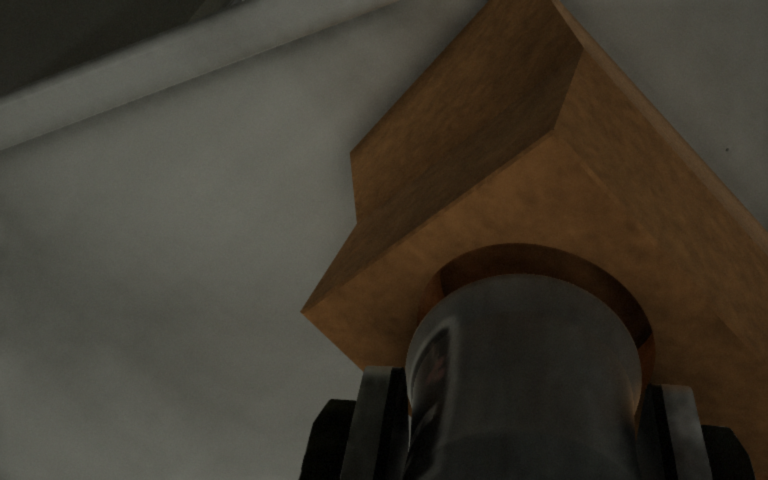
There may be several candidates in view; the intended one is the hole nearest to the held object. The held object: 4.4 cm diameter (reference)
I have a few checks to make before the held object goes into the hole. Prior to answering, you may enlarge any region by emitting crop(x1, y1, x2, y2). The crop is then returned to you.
crop(300, 60, 720, 480)
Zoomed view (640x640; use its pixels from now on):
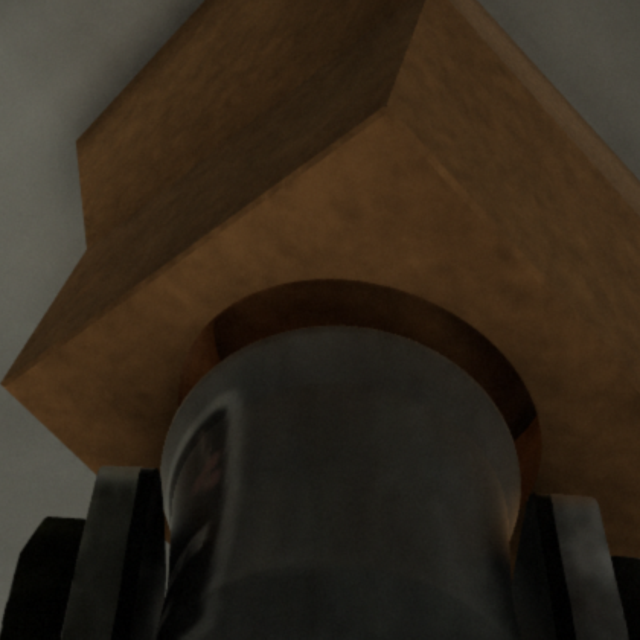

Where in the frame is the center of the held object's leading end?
[336, 479]

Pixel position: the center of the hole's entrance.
[352, 430]

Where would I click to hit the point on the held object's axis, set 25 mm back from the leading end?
[336, 607]

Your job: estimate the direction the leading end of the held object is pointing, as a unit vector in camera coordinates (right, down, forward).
[0.14, -0.41, 0.90]

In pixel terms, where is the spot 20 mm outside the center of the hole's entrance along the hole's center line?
[320, 540]

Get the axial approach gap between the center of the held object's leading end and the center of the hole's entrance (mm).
7 mm

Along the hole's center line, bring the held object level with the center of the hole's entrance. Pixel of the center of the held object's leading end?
[347, 443]

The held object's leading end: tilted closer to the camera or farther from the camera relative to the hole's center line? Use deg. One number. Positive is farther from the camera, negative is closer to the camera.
12

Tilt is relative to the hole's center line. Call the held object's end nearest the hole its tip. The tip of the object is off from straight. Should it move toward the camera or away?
toward

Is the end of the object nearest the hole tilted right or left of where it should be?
left

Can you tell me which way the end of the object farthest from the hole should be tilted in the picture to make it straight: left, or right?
Left

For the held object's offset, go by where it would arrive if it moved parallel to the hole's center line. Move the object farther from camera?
No

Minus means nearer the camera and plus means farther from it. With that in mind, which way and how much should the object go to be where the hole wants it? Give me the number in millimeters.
-2 mm

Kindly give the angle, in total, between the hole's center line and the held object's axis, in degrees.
14°
